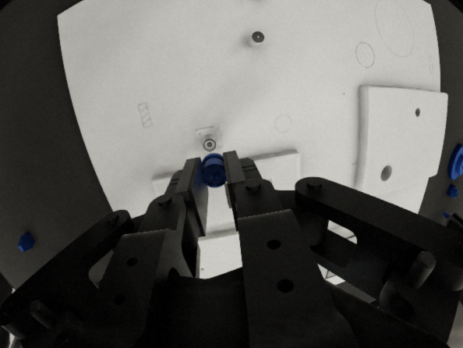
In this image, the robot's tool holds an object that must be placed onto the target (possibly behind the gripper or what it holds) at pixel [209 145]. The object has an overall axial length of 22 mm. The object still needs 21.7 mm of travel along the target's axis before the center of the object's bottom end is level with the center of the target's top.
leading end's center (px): (214, 164)
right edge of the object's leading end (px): (227, 164)
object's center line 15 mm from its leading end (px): (214, 176)
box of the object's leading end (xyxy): [201, 152, 227, 176]
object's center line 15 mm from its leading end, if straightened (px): (215, 175)
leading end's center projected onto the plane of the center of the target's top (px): (213, 152)
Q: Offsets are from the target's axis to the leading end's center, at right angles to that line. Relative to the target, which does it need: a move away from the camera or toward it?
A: toward
